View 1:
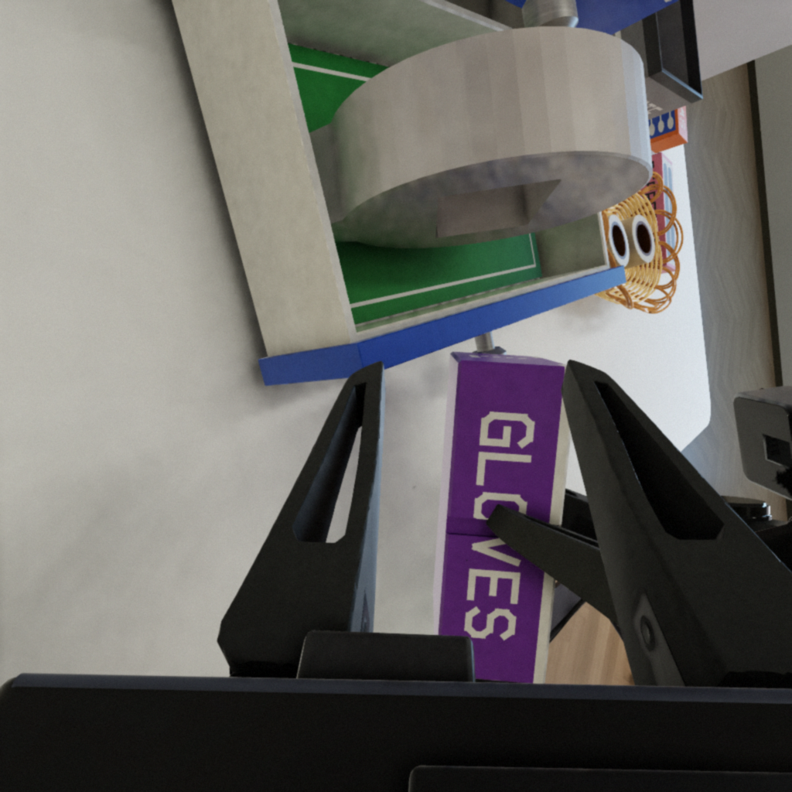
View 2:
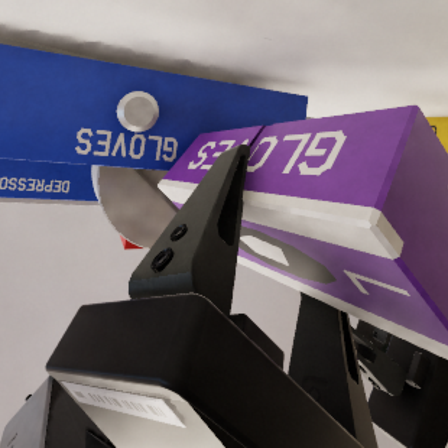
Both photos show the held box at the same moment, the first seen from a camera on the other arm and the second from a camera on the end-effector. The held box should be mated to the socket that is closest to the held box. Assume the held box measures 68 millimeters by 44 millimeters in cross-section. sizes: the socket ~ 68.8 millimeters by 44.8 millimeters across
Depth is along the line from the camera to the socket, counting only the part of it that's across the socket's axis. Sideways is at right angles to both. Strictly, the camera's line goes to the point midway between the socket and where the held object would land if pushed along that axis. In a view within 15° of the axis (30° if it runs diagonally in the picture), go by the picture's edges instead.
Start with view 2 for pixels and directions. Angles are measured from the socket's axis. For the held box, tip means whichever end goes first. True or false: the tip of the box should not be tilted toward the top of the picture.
False

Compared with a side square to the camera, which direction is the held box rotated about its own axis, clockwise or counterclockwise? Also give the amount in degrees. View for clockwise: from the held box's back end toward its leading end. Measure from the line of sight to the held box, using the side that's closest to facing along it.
Clockwise, 32 degrees
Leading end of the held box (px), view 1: [504, 358]
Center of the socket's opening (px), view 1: [489, 213]
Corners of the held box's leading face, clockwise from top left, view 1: [450, 351], [539, 356], [578, 367], [458, 360]
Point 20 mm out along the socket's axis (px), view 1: [494, 260]
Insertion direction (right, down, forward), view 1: [-0.12, -0.99, -0.07]
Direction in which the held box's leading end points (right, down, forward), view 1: [0.06, -0.99, -0.13]
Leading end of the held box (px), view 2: [213, 194]
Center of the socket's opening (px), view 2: [177, 173]
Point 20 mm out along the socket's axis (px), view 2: [186, 178]
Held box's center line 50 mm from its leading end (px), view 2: [267, 204]
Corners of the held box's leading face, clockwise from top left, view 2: [200, 132], [260, 201], [226, 257], [155, 185]
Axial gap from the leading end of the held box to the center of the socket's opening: 62.1 mm
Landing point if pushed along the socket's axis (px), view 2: [178, 173]
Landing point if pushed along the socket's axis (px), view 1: [488, 212]

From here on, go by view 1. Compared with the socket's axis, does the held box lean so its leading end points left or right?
Right

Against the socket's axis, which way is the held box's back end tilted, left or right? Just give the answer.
Left
